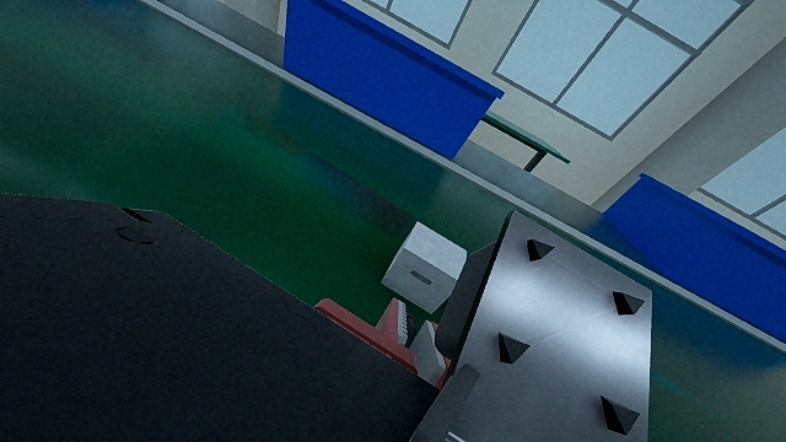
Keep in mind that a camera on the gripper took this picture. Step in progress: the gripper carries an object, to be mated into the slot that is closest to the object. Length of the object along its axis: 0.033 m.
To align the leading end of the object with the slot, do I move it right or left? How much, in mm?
0.7 mm left
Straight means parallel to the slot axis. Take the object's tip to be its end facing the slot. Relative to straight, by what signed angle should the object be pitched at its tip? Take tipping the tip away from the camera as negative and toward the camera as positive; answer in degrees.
-17°
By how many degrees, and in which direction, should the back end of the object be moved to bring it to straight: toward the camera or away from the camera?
17°, toward the camera
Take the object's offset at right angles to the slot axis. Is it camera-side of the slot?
Yes.
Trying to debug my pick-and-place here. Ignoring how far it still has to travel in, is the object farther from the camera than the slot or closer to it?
Closer
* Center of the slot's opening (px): [420, 278]
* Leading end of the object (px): [410, 313]
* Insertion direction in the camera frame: [0.32, -0.46, 0.83]
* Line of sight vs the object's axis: 69°
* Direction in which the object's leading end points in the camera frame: [0.44, -0.66, 0.61]
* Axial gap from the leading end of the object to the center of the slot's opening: 32.7 mm
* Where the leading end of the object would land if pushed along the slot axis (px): [423, 275]
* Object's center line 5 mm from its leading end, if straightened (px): [407, 320]
